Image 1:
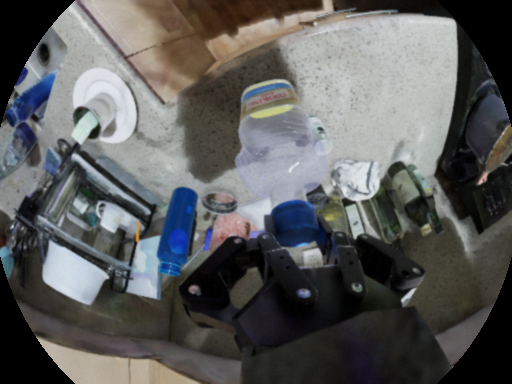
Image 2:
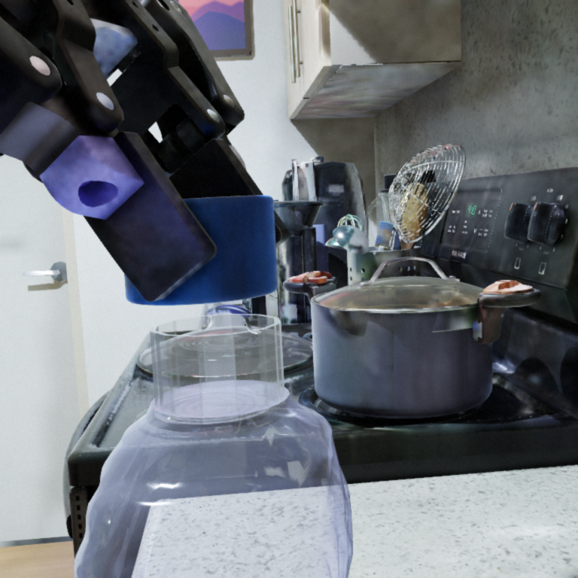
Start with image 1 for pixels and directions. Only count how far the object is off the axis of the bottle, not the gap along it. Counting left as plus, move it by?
2 mm

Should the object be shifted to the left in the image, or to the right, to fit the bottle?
It should be shifted to the left.

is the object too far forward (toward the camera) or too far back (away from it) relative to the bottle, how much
too far forward, 4 mm

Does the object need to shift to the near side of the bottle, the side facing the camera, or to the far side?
far
